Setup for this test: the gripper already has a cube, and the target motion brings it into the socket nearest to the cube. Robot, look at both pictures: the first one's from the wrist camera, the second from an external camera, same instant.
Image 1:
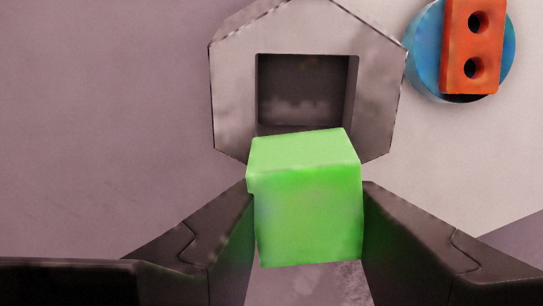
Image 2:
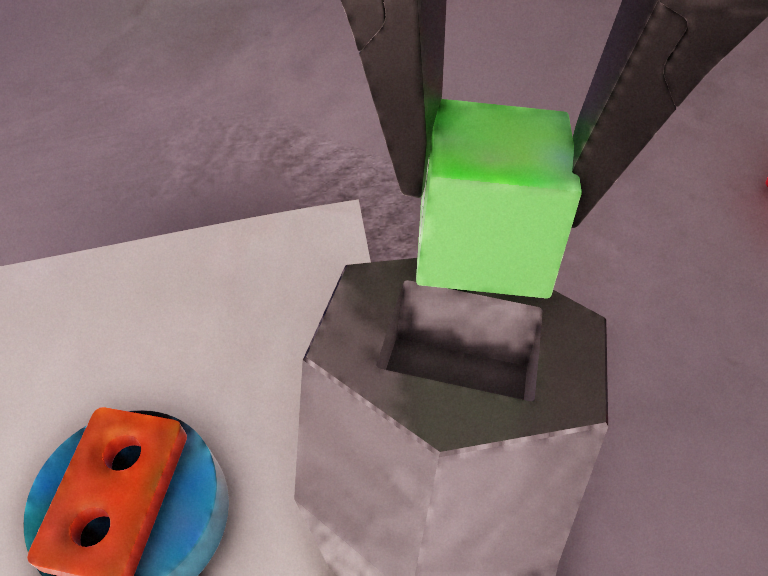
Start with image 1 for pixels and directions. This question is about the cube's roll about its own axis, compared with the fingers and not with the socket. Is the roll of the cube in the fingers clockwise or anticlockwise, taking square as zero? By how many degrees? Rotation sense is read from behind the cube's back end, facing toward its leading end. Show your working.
Across its leading end, its midline runs from (258, 178) to (346, 168)
Square in the fingers, that would run from (258, 172) to (346, 174)
So it's rolled about 8° anticlockwise
So: 8° anticlockwise
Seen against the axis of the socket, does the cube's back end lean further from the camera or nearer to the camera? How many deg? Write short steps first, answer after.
If it were straight, the cube would be seen about 32° from end-on
It's seen about 24° from end-on
Its back end leans 32 - 24 = 8° nearer to the camera, so its leading end points further from the camera
So: 8° nearer
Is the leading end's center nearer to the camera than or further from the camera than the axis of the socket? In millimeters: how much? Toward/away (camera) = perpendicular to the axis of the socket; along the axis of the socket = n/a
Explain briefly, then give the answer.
Image 1: leading end at (302, 173), socket at (304, 103)
Image 2: leading end at (482, 249), socket at (464, 335)
Let g be the gap along the axis, d the offset away from image 1's camera, and s the offset to the right in image 1
s ≈ -2.9 mm
In image 1 it looks 21.0 mm out along the axis: 0.38 g + 0.93 d + 0.03 s = 21.0
In image 2 it looks 18.6 mm out along the axis: 0.79 g + 0.61 d - 0.09 s = 18.6
Solving: g = 8.3 mm, d = 19.3 mm
So: 19.3 mm further
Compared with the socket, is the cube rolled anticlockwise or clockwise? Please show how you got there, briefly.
Across its leading end, its midline runs from (258, 178) to (346, 168)
Matched to the socket, that would run from (258, 172) to (346, 174)
So it's rolled about 8° anticlockwise
So: Anticlockwise
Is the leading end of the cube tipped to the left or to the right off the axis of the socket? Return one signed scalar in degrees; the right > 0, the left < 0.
-1
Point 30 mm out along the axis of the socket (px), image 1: (310, 151)
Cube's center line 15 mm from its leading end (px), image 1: (304, 195)
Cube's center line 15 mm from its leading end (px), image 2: (493, 192)
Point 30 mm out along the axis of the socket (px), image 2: (491, 204)
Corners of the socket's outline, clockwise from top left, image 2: (404, 279), (543, 308), (534, 402), (374, 367)
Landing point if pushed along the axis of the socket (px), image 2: (475, 281)
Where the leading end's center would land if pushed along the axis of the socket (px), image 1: (301, 159)
